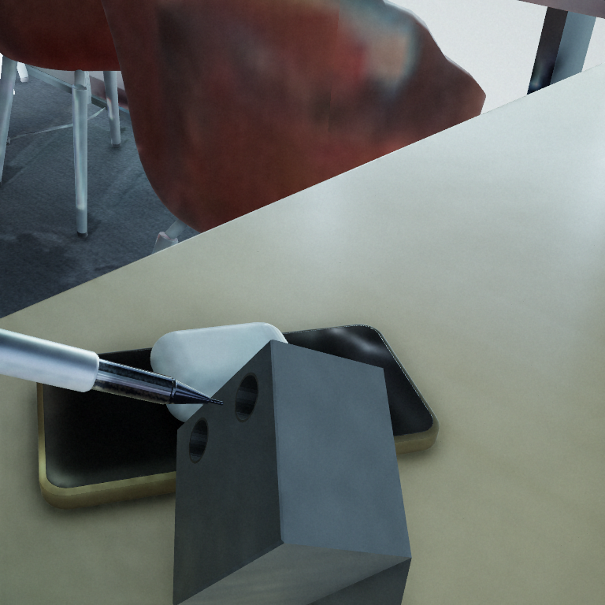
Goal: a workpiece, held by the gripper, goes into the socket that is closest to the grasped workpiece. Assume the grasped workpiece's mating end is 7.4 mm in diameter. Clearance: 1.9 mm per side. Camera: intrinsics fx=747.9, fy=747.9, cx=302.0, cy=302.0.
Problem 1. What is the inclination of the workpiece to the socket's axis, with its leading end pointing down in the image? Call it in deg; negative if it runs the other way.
1.3

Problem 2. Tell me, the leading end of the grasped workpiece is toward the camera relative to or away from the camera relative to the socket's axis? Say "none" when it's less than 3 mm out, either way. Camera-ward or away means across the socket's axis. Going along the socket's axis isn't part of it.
away

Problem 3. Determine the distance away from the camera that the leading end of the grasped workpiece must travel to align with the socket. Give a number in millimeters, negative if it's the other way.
-8

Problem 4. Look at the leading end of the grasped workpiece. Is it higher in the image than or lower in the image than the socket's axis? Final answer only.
lower

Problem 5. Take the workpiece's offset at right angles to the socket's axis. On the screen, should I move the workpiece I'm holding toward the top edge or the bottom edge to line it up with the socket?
top
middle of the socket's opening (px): (246, 397)
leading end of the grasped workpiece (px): (222, 403)
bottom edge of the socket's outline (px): (241, 419)
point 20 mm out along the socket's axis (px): (171, 381)
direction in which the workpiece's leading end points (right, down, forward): [0.83, 0.27, 0.48]
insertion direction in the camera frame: [0.85, 0.25, 0.47]
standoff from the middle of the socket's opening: 2 mm
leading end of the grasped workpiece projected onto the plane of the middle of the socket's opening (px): (230, 405)
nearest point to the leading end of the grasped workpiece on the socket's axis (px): (237, 395)
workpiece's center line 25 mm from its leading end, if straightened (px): (128, 384)
